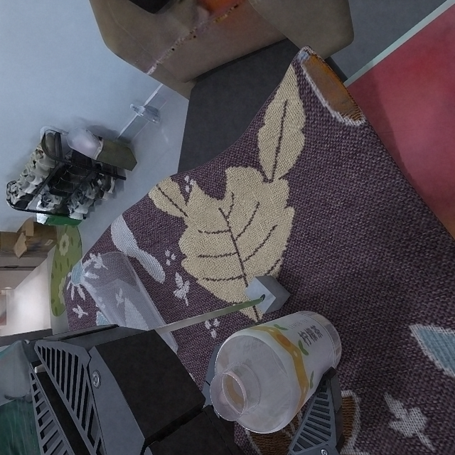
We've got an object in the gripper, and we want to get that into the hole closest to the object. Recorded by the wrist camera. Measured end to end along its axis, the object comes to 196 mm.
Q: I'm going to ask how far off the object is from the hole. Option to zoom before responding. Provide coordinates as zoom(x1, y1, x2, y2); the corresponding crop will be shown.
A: zoom(200, 250, 300, 350)
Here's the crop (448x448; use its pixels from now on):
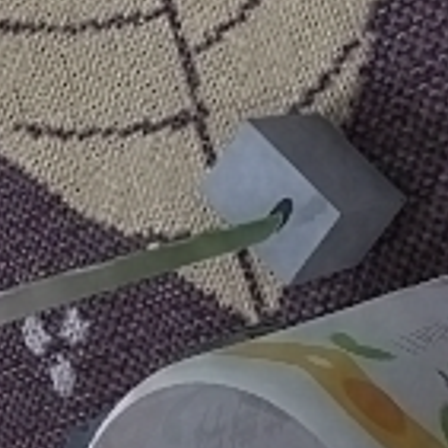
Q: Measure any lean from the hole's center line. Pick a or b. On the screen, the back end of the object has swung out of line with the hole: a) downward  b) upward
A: a
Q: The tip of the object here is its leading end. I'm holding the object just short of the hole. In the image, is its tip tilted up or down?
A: Up
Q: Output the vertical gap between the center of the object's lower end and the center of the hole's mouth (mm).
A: 9.3
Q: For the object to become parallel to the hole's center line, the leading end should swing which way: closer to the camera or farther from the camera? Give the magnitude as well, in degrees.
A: 0.2 deg closer
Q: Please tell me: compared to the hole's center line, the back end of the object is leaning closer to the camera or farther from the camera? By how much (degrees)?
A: 0.2 deg closer
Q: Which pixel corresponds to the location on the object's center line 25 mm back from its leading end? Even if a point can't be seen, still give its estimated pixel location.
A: (215, 245)
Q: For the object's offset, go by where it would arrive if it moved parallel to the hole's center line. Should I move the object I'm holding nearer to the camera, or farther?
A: I should move it farther.
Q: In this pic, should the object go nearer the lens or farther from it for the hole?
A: Farther
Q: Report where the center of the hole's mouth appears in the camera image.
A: (278, 216)
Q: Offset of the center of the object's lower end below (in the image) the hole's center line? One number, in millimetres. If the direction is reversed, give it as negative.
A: +2.1
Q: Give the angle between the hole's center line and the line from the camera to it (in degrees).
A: 29.8
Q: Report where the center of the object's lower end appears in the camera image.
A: (272, 227)
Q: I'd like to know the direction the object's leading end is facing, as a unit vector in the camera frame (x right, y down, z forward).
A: [0.58, 0.08, 0.81]
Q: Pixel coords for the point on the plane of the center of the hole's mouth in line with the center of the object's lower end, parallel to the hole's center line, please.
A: (291, 223)
